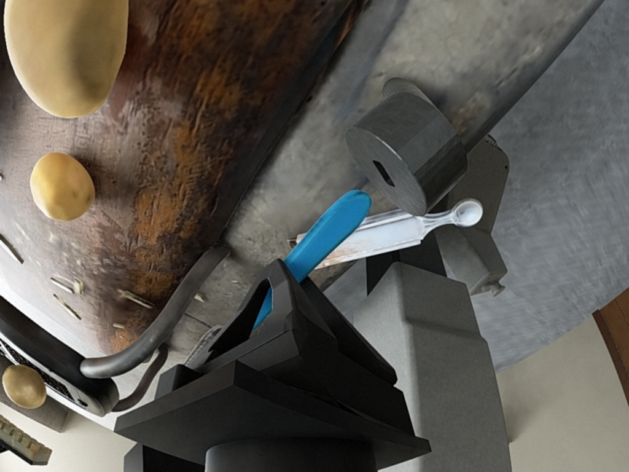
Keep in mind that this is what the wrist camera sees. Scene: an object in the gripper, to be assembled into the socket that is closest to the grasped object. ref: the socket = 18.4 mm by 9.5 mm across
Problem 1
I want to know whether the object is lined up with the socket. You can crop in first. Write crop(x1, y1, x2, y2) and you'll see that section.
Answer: crop(240, 100, 430, 290)
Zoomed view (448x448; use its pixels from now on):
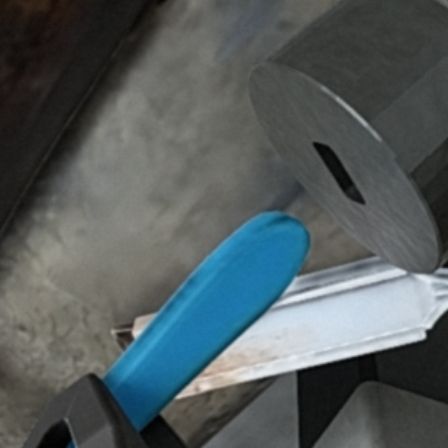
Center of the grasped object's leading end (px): [297, 220]
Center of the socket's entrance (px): [339, 173]
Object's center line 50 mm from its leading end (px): [148, 379]
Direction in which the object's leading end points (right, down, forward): [0.69, -0.73, 0.02]
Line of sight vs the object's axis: 77°
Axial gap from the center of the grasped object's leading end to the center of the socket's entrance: 15 mm
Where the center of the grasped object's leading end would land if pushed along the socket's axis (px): [342, 180]
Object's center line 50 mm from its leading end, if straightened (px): [135, 365]

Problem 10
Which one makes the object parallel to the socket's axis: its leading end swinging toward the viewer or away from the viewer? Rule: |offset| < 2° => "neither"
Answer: neither

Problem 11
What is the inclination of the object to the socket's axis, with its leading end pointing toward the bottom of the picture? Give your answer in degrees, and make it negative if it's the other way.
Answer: -5

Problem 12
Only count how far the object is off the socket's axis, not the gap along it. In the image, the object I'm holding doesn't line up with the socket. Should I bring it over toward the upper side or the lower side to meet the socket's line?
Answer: upper

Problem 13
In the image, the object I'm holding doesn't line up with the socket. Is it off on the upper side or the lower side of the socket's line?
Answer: lower

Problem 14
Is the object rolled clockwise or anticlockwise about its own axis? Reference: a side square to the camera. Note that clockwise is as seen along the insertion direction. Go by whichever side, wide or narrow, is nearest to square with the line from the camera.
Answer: Clockwise

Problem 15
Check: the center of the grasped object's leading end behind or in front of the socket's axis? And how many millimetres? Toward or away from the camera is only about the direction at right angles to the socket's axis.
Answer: Behind, 1 mm
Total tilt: 5°
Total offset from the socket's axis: 2 mm
